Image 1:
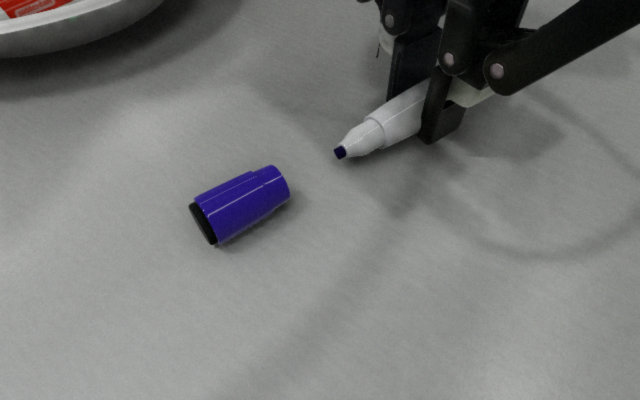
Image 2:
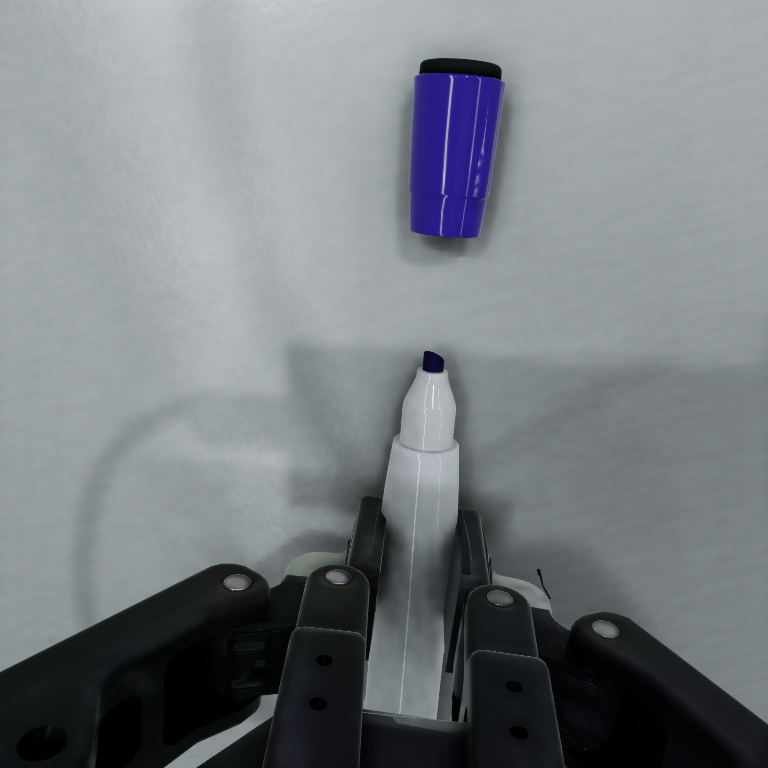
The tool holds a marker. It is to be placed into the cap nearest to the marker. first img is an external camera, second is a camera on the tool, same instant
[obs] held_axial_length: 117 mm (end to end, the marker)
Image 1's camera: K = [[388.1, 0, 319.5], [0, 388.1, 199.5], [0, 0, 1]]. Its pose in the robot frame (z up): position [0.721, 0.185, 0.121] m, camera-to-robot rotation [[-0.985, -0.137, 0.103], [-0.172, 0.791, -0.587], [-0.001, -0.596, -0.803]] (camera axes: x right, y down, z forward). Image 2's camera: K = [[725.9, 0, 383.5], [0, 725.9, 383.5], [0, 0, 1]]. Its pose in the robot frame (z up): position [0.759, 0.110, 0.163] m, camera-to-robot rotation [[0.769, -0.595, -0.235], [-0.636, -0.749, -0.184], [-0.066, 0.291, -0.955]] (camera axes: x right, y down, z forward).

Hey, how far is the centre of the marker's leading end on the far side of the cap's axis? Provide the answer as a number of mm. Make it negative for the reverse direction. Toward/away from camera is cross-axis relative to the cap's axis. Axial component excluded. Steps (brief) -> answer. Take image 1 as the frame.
Image 1: leading end at [334, 155], cap at [279, 182]
Image 2: leading end at [432, 350], cap at [444, 233]
Let g be the gap along the axis, d the offset away from image 1's camera, and s the offset downward in image 1
s ≈ 1.2 mm
In image 1 it looks 24.1 mm out along the axis: 0.96 g - 0.29 d = 24.1
In image 2 it looks -0.1 mm across the axis (right is positive): 0.57 d - 0.82 s = -0.1
Solving: g = 25.6 mm, d = 1.6 mm
So: 1.6
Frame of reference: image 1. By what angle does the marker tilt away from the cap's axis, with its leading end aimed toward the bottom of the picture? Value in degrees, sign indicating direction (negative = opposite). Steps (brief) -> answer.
Leading end at [334, 155]
30 mm back along its center line: [390, 123]
If it were straight, that would be at [390, 124]
The difference has a component of 1.1 px toward the top of the picture
At about 2.37 px/mm, that's 1.1 / 2.37 = 0.5 mm
Its rear end leans asin(0.5 / 30) = 1° that way, so its leading end points toward the bottom of the picture
So: 1
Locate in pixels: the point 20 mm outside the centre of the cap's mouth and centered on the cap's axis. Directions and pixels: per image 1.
[323, 158]
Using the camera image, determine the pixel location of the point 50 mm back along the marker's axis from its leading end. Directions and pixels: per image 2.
[413, 553]
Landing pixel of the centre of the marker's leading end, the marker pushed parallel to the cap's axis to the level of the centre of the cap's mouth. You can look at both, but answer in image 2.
[443, 232]
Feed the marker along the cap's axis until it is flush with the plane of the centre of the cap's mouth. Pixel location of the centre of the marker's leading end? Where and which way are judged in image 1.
[280, 185]
